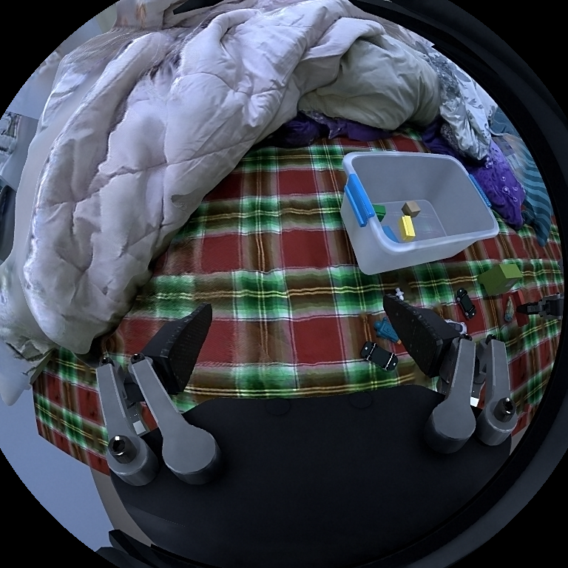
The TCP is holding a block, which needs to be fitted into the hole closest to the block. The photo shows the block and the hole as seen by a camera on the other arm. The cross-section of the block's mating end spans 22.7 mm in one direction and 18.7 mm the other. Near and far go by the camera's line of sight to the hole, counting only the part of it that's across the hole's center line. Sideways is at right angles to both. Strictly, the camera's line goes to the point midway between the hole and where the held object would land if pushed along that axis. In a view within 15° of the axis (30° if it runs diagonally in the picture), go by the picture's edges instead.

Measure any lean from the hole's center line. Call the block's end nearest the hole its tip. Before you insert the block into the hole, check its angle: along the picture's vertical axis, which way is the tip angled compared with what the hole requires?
Up
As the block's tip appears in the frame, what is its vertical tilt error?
Tip tilted up
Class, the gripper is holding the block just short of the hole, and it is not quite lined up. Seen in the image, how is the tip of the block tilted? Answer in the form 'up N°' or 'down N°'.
up 7.9°
